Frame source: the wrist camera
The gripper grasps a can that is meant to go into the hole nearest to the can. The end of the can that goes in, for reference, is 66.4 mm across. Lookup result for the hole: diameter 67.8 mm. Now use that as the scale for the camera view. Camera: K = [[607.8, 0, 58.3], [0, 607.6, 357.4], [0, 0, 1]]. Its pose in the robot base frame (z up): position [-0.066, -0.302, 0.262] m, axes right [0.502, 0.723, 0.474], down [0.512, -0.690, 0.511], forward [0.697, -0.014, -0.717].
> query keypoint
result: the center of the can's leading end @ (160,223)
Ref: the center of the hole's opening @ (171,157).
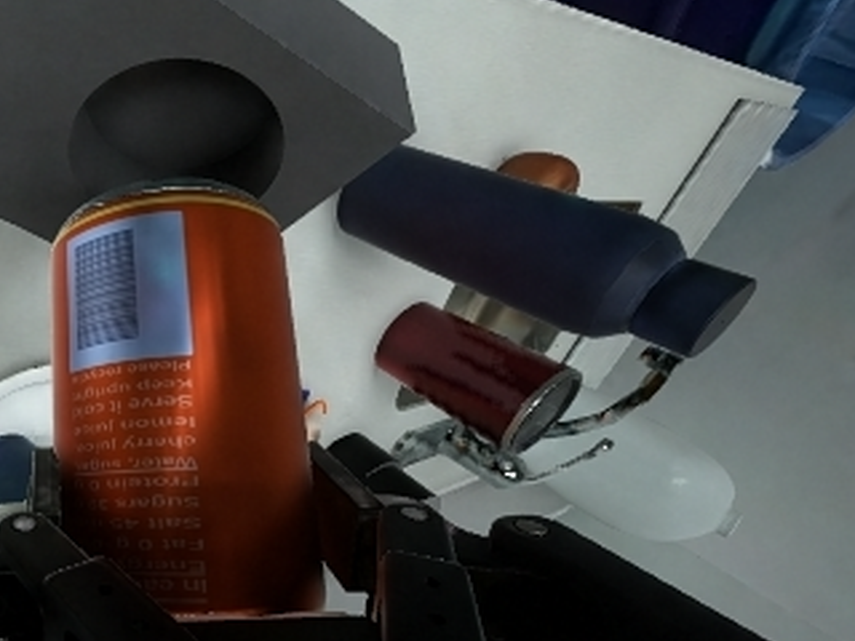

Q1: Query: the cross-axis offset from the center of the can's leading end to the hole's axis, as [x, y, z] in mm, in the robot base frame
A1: [0.6, 0.8, 0.8]
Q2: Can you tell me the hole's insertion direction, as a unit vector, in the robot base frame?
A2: [0.00, 0.70, -0.72]
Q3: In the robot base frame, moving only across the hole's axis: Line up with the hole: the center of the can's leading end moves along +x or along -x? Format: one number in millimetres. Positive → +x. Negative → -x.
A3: 0.6
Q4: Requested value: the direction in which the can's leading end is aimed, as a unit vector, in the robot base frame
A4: [-0.33, 0.66, -0.68]
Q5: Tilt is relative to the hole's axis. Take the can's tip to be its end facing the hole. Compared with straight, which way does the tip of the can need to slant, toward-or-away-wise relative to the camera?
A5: Away from the camera
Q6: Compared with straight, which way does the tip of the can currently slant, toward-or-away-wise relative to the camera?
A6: Toward the camera
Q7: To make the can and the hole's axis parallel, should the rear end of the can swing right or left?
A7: Left
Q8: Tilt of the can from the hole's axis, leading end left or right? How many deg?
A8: Left, 8°
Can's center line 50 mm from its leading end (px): (170,389)
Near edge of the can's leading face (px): (170,172)
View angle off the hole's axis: 40°
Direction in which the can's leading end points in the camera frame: [-0.01, -0.97, 0.25]
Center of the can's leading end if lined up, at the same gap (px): (165,223)
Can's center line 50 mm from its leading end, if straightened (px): (145,367)
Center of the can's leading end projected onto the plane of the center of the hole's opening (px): (167,157)
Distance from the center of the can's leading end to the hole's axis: 1.3 mm
